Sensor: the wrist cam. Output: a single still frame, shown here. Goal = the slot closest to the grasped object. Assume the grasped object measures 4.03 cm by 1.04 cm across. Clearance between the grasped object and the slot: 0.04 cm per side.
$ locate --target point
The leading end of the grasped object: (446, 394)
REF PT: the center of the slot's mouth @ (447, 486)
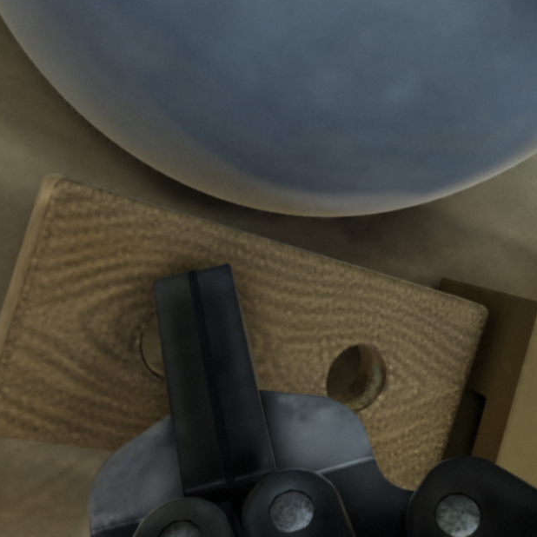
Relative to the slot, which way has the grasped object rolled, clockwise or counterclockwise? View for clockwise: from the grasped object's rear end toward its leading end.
Clockwise
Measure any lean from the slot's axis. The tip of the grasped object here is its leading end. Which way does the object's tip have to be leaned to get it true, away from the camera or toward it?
Toward
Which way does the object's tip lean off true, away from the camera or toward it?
Away
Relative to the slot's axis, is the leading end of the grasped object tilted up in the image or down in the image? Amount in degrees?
1° up
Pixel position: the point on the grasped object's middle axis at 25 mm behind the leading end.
(350, 373)
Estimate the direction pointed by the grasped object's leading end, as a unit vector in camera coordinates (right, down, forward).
[0.81, 0.25, 0.53]
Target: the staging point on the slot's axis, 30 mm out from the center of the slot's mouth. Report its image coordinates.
(315, 461)
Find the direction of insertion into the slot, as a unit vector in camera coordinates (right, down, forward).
[0.90, 0.25, 0.34]
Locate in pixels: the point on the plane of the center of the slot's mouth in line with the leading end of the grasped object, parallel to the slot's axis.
(464, 398)
